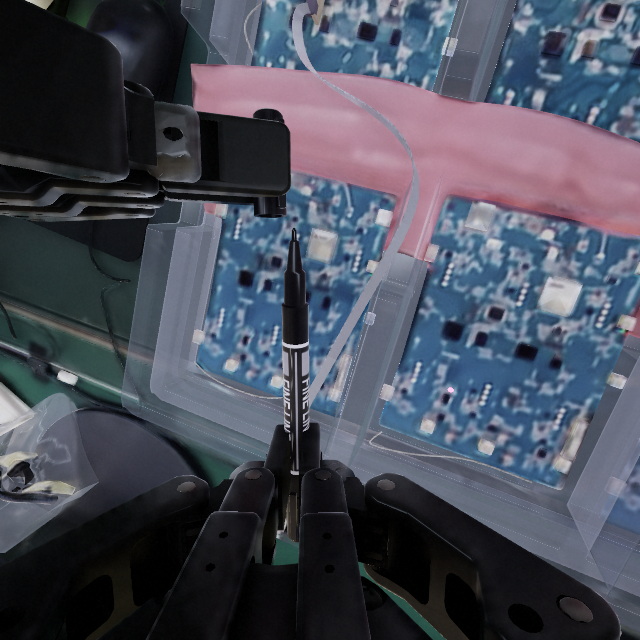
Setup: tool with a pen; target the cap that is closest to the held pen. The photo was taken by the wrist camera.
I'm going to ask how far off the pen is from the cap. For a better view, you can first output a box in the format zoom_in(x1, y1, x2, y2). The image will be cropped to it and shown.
zoom_in(250, 210, 370, 330)
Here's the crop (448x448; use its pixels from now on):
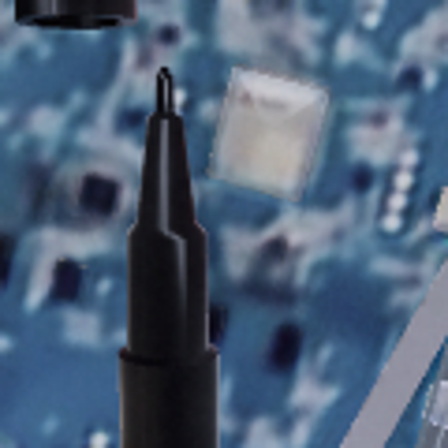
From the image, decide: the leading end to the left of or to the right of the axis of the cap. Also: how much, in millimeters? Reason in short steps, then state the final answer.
Leading end at (164, 66), cap at (76, 21)
Gap along the axis ≈ 4.1 mm
Pushed straight in, it lands at (164, 18)
Its miss has a component of 87.6 px right
Scale that way ≈ 11.29 px/mm
Offset = 87.6 / 11.29 = 7.8 mm
Final answer: 7.8 mm right
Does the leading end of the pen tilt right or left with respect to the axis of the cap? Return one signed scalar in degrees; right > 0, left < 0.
-1
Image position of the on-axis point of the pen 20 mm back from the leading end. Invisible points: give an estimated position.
(167, 285)
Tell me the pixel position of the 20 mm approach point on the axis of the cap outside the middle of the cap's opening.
(78, 245)
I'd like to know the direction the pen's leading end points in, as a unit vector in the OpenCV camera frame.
[0.01, -0.94, -0.33]
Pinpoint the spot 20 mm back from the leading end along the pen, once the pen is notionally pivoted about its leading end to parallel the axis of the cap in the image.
(164, 292)
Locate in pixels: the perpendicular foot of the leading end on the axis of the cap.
(77, 67)
